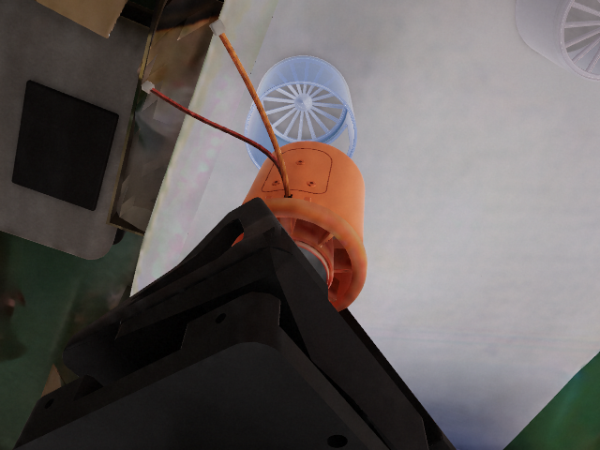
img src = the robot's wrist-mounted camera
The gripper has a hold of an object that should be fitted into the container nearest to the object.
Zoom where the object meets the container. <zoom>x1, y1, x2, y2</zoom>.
<zoom>210, 20, 450, 260</zoom>
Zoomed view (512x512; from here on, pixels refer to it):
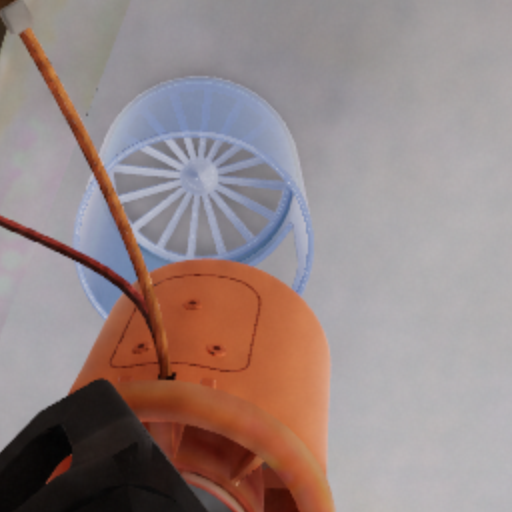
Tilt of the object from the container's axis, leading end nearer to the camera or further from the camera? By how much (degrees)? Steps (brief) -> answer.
If it were straight, the object would be seen about 27° from end-on
It's seen about 34° from end-on
Its rear end leans 34 - 27 = 7° further from the camera, so its leading end points nearer to the camera
So: 7° nearer
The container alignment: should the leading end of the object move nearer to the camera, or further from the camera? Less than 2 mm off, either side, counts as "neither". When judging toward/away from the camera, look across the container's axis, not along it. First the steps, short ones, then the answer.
Leading end at (215, 360), container at (193, 250)
Gap along the axis ≈ 30.6 mm
Pushed straight in, it lands at (216, 301)
Its miss has a component of 49.5 px further from the camera
Scale that way ≈ 3.96 px/mm
Offset = 49.5 / 3.96 = 12.5 mm
So: nearer
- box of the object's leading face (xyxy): [102, 257, 330, 452]
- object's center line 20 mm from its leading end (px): (201, 414)
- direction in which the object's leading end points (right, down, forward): [0.16, -0.59, 0.79]
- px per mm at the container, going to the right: 4.3
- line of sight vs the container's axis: 22°
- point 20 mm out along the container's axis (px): (190, 285)
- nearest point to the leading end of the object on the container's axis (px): (189, 305)
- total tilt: 9°
